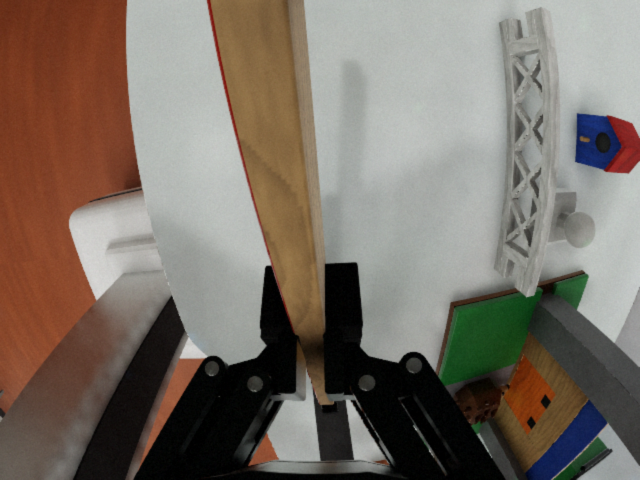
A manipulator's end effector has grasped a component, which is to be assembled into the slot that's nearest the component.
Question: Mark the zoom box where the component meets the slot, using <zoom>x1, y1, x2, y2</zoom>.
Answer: <zoom>260, 290, 400, 430</zoom>
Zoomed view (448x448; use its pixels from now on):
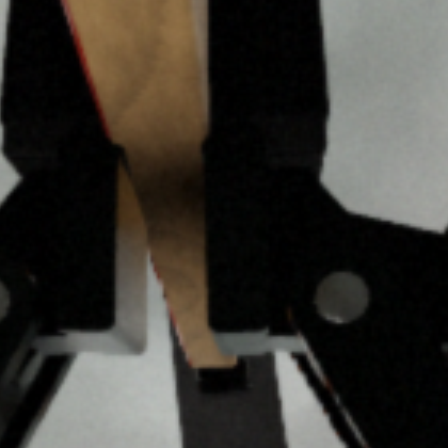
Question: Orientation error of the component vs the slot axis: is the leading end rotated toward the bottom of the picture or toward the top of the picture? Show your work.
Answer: Leading end at (212, 292)
50 mm back along its center line: (191, 169)
If it were straight, that would be at (201, 195)
The difference has a component of 25.6 px toward the top of the picture
At about 8.93 px/mm, that's 25.6 / 8.93 = 2.9 mm
Its tail end leans asin(2.9 / 50) = 3° that way, so its leading end points toward the bottom of the picture
=> down
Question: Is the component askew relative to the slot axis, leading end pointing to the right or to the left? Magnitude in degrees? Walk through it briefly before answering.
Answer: Leading end at (212, 292)
50 mm back along its center line: (191, 169)
If it were straight, that would be at (201, 195)
The difference has a component of 10.3 px to the left
At about 9.64 px/mm, that's 10.3 / 9.64 = 1.1 mm
Its tail end leans asin(1.1 / 50) = 1° that way, so its leading end points to the right
=> right, 1°
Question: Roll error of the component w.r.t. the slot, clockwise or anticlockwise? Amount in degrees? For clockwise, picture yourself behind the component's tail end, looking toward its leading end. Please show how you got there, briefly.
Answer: Across its leading end, its midline runs from (189, 293) to (235, 292)
Matched to the slot, that would run from (189, 295) to (235, 289)
So it's rolled about 6° clockwise
=> clockwise, 6°
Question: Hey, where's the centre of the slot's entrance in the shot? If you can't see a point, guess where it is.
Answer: (216, 322)
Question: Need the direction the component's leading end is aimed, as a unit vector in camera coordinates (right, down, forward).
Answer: [0.06, 0.68, 0.73]
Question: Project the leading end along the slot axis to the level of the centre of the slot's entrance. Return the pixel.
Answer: (216, 321)
